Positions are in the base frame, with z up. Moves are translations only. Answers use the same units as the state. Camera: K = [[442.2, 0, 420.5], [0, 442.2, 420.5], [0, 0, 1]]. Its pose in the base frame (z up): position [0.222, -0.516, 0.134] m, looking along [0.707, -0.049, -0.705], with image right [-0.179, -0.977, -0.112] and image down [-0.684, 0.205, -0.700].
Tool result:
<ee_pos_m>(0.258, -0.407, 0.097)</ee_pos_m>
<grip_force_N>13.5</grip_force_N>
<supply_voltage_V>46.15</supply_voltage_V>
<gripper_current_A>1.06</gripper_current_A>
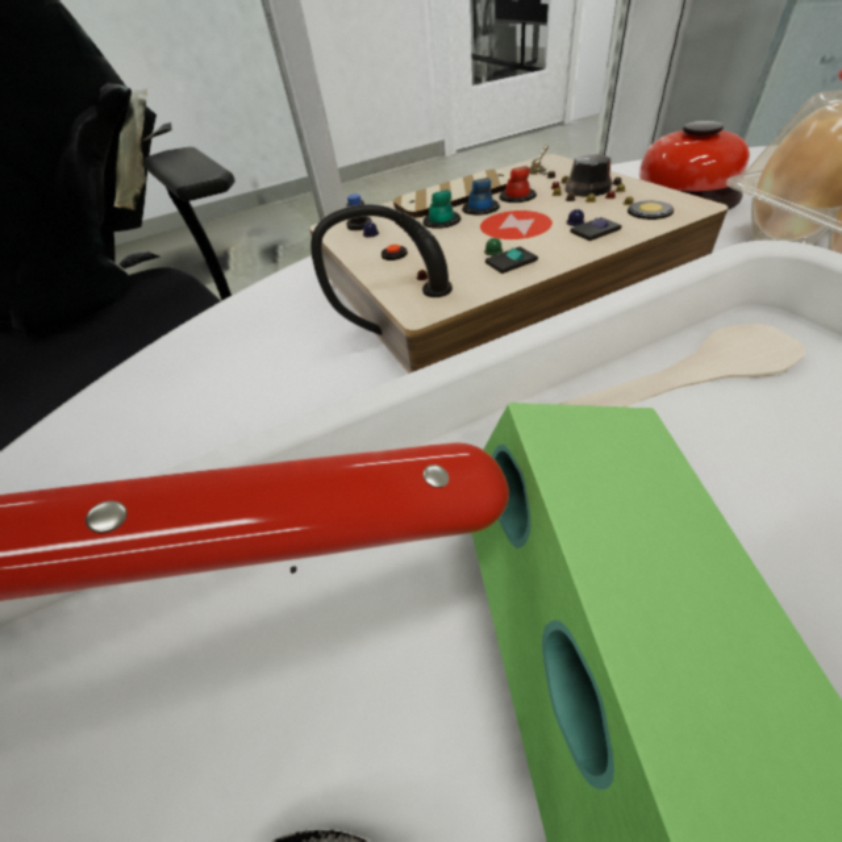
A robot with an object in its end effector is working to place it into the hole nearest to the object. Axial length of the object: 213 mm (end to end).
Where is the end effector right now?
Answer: (0.258, -0.407, 0.097)

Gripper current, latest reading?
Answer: 1.06 A

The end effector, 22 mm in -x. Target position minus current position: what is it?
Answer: (-0.022, 0.000, 0.000)

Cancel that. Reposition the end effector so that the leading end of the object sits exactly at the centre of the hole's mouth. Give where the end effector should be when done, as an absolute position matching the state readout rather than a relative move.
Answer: (0.258, -0.408, 0.093)
